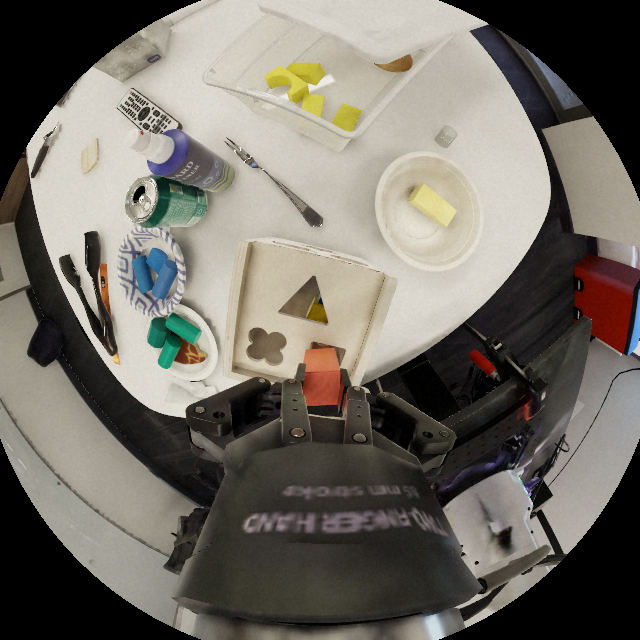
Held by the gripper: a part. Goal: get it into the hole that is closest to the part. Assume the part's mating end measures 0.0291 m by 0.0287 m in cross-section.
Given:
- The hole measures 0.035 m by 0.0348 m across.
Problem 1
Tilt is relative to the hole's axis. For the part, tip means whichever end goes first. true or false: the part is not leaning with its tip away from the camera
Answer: false

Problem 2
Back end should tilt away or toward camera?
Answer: away

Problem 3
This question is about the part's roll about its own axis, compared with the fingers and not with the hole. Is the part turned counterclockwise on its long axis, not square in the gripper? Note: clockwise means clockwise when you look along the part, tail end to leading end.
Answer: yes

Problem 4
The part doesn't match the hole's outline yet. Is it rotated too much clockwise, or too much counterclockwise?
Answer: It's rotated too much counterclockwise.

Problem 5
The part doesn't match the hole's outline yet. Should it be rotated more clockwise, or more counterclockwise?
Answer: It should be rotated more clockwise.

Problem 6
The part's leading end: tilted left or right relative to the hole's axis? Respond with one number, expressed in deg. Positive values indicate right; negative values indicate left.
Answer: -1

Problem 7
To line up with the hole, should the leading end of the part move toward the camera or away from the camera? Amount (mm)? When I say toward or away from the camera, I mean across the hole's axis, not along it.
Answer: 0 mm

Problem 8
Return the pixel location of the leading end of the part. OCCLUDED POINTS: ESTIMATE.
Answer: (321, 362)

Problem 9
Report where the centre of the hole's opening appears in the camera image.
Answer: (324, 360)

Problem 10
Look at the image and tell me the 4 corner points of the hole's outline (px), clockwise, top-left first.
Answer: (311, 341), (346, 349), (336, 377), (303, 370)

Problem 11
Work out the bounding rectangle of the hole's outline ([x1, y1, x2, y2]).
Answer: [303, 341, 346, 377]

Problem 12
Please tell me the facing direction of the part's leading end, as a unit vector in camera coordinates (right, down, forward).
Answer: [-0.01, -0.16, 0.99]

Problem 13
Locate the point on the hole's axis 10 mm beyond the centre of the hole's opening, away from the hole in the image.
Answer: (324, 365)

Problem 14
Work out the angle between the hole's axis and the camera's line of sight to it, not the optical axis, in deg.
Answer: 31 degrees

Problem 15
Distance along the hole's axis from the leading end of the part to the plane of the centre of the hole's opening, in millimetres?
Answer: 4 mm

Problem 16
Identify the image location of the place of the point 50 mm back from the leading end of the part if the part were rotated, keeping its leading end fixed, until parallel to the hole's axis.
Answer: (320, 394)
